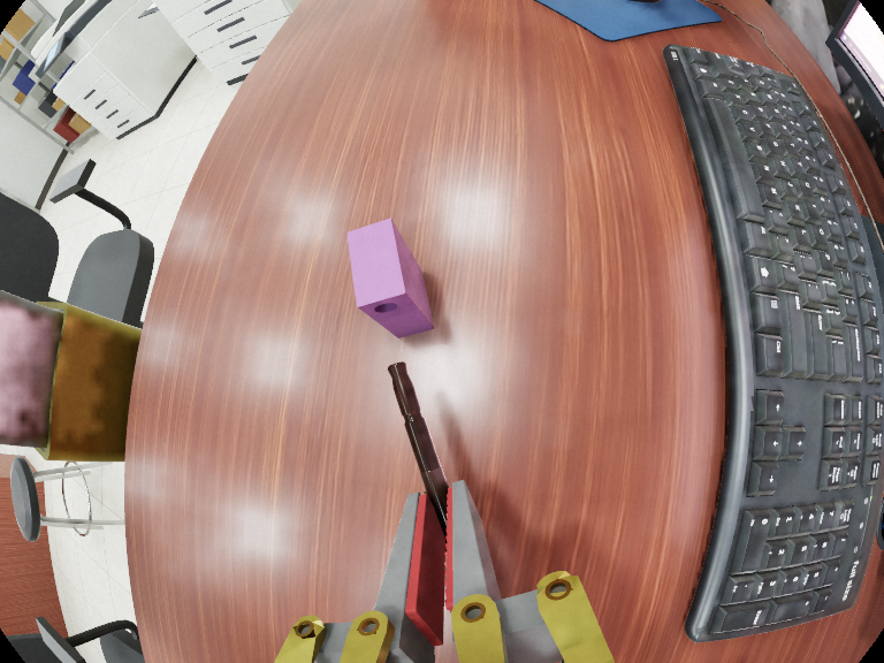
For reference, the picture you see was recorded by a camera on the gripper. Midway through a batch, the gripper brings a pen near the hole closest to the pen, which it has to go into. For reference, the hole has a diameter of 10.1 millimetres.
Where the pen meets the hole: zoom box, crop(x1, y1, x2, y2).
crop(270, 240, 480, 450)
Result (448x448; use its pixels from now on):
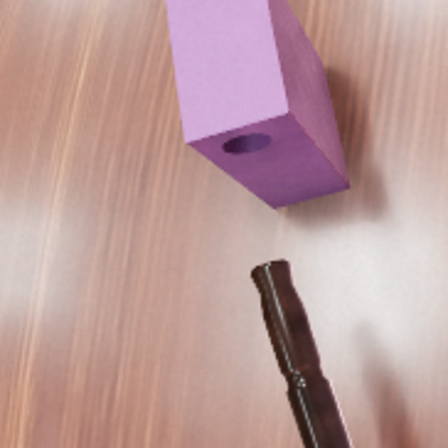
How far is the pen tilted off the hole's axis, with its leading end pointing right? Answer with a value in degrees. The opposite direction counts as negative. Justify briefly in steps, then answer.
Leading end at [269, 264]
30 mm back along its center line: [318, 417]
If it were straight, that would be at [301, 421]
The difference has a component of 17.7 px right
At about 5.45 px/mm, that's 17.7 / 5.45 = 3.2 mm
Its tail end leans asin(3.2 / 30) = 6° that way, so its leading end points left
So: -6
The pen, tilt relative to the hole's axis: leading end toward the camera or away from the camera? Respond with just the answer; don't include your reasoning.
toward
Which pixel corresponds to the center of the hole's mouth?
[247, 144]
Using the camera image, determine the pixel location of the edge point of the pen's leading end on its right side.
[289, 258]
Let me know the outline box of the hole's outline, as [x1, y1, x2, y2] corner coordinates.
[222, 133, 272, 153]
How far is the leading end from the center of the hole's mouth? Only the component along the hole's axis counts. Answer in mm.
24.7 mm
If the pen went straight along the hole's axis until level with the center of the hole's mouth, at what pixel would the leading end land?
[246, 143]
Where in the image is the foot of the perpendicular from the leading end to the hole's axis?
[269, 264]
